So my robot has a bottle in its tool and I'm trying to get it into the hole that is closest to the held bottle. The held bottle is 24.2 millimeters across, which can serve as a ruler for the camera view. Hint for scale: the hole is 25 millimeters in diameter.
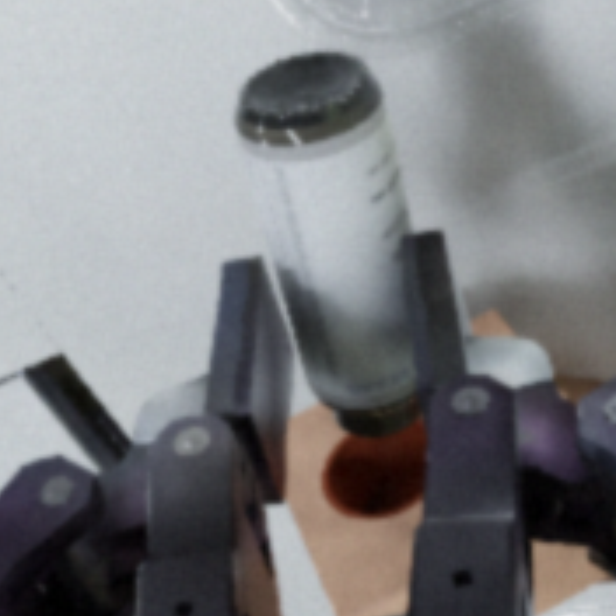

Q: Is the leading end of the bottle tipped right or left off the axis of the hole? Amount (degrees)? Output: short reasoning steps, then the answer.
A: Leading end at (379, 402)
50 mm back along its center line: (328, 188)
If it were straight, that would be at (281, 203)
The difference has a component of 48.8 px right
At about 6.13 px/mm, that's 48.8 / 6.13 = 8.0 mm
Its back end leans asin(8.0 / 50) = 9° that way, so its leading end points left
Answer: 9° left

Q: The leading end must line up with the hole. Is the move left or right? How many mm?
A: 4.9 mm left

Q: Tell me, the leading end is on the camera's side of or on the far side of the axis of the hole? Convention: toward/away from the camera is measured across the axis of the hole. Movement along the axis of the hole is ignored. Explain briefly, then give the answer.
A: Leading end at (379, 402), hole at (384, 465)
Gap along the axis ≈ 25.2 mm
Pushed straight in, it lands at (417, 480)
Its miss has a component of 28.4 px towards the camera
Scale that way ≈ 3.5 px/mm
Offset = 28.4 / 3.5 = 8.1 mm
Answer: camera's side
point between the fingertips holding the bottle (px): (350, 289)
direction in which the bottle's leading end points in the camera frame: [0.23, 0.85, 0.48]
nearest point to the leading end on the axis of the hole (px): (344, 388)
